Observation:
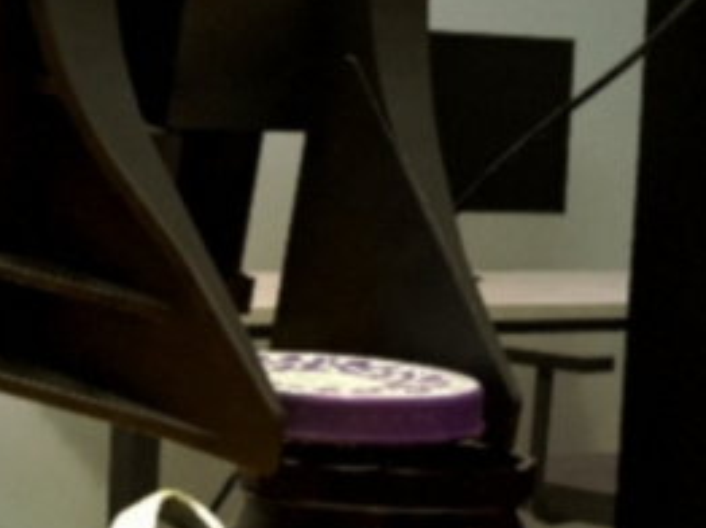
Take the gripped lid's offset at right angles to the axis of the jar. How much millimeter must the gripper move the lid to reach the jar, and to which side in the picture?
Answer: 13.9 mm to the right

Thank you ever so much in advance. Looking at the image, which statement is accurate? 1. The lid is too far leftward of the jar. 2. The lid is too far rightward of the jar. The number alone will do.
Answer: 1

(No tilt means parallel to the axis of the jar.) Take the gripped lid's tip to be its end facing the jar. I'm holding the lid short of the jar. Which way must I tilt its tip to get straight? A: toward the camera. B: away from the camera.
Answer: A

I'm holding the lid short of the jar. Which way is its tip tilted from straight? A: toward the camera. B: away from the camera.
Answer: B
